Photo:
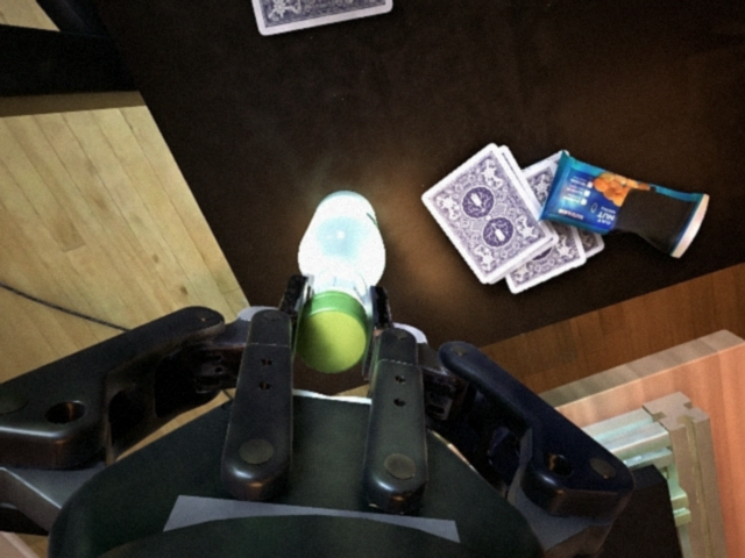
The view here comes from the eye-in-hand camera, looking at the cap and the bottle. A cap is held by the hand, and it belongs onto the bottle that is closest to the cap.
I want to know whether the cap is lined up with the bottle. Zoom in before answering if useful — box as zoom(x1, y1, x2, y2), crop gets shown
zoom(270, 270, 400, 400)
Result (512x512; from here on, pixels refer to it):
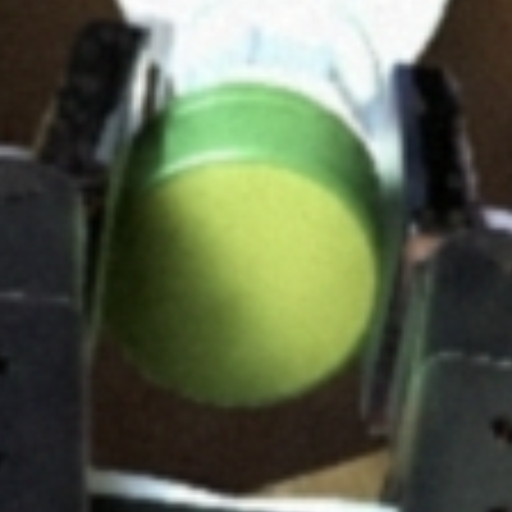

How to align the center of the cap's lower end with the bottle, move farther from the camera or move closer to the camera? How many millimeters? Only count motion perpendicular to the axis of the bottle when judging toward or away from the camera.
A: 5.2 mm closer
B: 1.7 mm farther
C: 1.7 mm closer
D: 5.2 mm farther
C
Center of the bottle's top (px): [267, 161]
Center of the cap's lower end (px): [247, 206]
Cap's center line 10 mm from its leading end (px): [243, 253]
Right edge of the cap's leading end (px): [383, 217]
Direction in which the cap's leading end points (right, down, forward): [-0.05, -0.35, 0.93]
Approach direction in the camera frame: [-0.04, -0.36, 0.93]
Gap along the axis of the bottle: 7.3 mm
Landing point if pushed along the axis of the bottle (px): [250, 174]
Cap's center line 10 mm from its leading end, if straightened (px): [242, 254]
